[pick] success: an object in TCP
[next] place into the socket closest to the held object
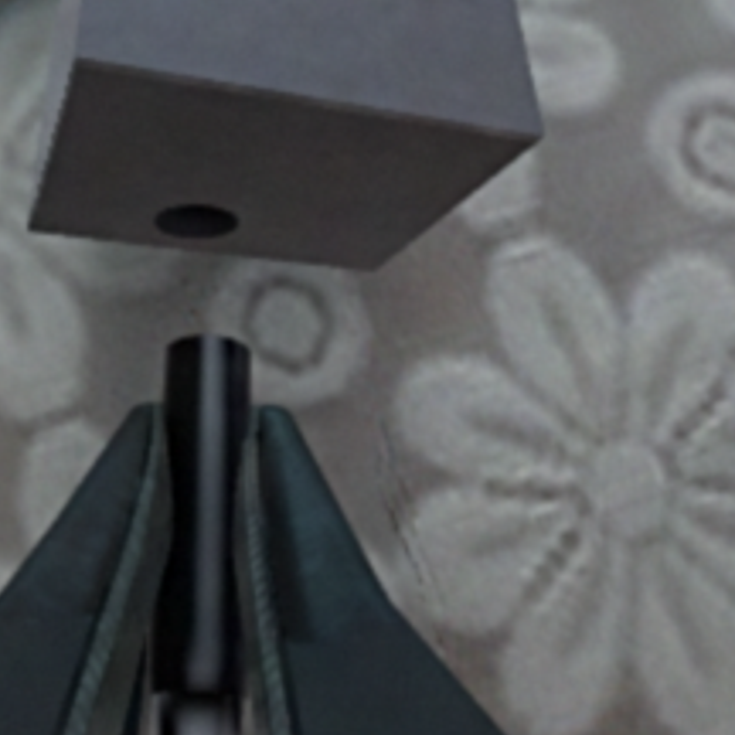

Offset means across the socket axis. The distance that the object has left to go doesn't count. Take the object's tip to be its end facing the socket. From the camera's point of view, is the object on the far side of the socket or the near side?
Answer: The near side

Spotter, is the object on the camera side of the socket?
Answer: Yes

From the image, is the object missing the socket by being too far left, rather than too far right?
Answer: No

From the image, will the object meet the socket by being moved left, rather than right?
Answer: Yes

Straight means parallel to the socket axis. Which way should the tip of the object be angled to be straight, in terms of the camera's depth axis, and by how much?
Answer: Toward the camera, 9°

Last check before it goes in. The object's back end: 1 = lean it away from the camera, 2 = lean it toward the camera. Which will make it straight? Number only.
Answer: 1

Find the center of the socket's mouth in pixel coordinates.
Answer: (196, 222)

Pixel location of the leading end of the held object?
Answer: (207, 353)

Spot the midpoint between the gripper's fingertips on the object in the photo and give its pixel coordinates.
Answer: (202, 456)

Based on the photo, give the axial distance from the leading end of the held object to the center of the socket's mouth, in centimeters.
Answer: 1.87

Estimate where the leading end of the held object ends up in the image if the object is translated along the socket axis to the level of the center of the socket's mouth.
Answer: (209, 204)

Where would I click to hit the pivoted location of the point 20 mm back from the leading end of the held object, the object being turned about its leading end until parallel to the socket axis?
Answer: (204, 548)

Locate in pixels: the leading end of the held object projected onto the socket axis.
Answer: (193, 366)
